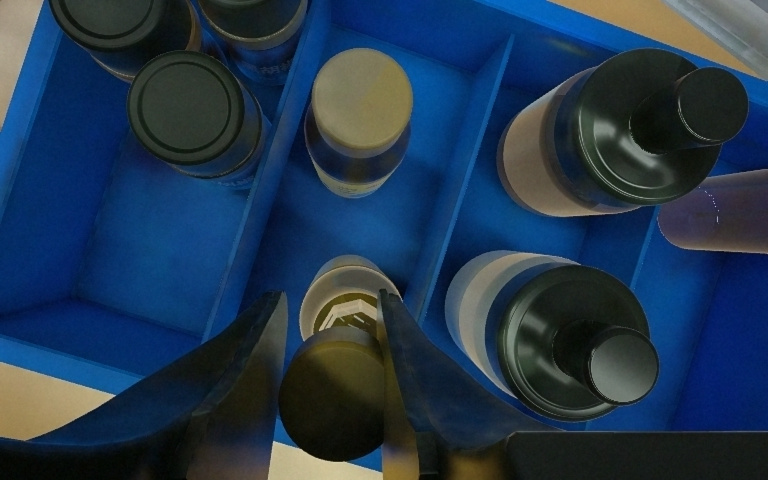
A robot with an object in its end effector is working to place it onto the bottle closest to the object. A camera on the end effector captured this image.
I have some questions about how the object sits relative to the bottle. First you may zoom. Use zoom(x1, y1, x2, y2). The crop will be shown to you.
zoom(220, 250, 450, 480)
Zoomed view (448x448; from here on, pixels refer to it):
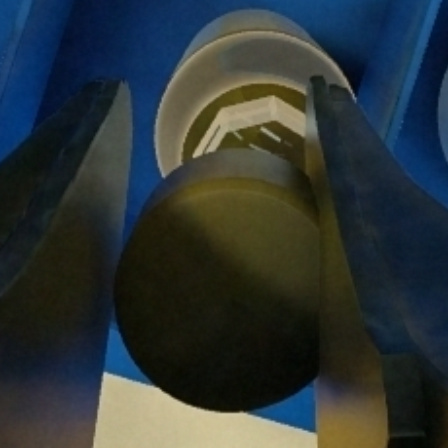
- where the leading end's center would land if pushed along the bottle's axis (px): [236, 232]
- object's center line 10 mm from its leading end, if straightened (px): [236, 273]
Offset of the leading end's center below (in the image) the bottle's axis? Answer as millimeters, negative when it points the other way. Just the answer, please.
7
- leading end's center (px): [236, 251]
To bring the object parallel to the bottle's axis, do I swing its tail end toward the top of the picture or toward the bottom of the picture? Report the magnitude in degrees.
1° up
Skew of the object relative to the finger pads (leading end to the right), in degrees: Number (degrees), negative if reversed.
-2
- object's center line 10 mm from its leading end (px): [235, 274]
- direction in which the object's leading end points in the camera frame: [-0.05, -0.03, 1.00]
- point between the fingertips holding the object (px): [237, 72]
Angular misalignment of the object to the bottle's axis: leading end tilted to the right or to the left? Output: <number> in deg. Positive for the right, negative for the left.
1
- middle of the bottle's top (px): [265, 185]
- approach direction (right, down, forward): [-0.08, -0.02, 1.00]
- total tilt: 1°
